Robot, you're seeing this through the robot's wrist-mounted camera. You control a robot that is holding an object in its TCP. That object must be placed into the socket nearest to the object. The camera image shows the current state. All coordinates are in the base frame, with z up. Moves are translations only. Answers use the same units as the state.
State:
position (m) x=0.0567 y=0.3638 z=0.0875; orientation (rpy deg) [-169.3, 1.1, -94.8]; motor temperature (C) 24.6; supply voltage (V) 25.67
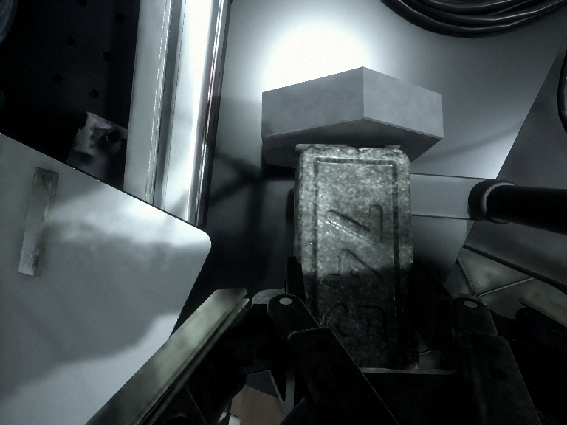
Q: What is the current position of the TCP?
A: x=0.0567 y=0.3638 z=0.0875
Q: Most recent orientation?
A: [-169.3, 1.1, -94.8]
